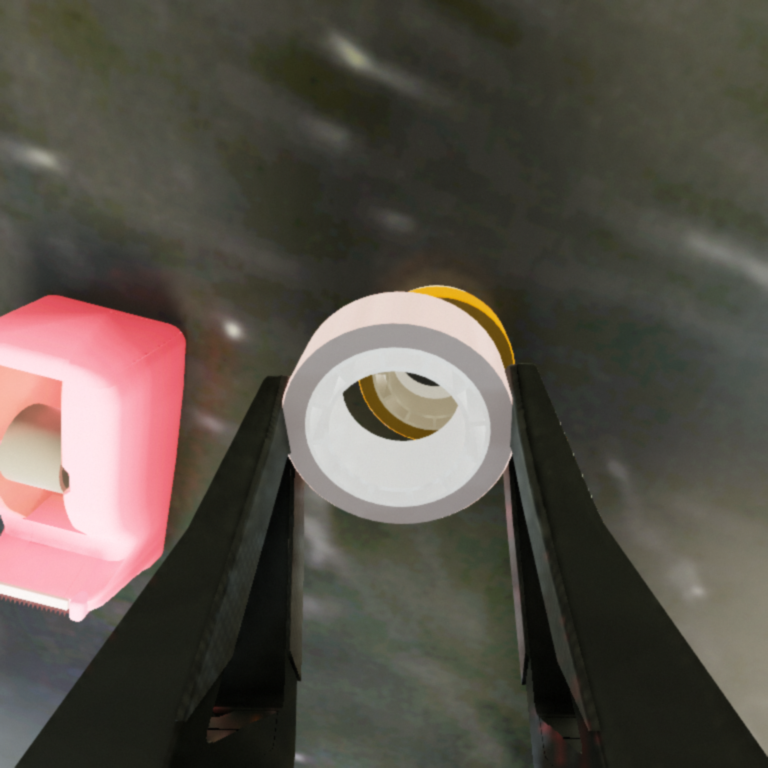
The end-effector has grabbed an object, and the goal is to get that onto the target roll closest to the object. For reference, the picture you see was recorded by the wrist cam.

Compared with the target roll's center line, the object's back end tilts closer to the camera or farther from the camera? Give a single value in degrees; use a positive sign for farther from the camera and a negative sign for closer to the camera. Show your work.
Leading end at (401, 390)
10 mm back along its center line: (398, 413)
If it were straight, that would be at (397, 409)
The difference has a component of 4.0 px farther from the camera
At about 4.62 px/mm, that's 4.0 / 4.62 = 0.9 mm
Its back end leans asin(0.9 / 10) = 5° that way, so its leading end points closer to the camera
Final answer: 5
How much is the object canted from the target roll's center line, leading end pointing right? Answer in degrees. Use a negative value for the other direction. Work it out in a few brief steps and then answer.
Leading end at (401, 390)
10 mm back along its center line: (398, 413)
If it were straight, that would be at (397, 409)
The difference has a component of 1.0 px right
At about 5.07 px/mm, that's 1.0 / 5.07 = 0.2 mm
Its back end leans asin(0.2 / 10) = 1° that way, so its leading end points left
Final answer: -1
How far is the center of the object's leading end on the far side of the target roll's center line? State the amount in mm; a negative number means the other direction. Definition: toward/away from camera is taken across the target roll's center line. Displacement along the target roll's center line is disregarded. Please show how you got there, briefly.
Leading end at (401, 390), target roll at (435, 373)
Gap along the axis ≈ 31.6 mm
Pushed straight on, it lands at (408, 346)
Its miss has a component of 25.0 px closer to the camera
Scale that way ≈ 3.52 px/mm
Offset = 25.0 / 3.52 = 7.1 mm
Final answer: -7.1
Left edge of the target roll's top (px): (356, 366)
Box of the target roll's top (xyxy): [357, 295, 514, 442]
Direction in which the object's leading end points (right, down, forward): [0.08, -0.45, 0.89]
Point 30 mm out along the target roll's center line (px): (434, 420)
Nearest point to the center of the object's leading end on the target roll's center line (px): (434, 423)
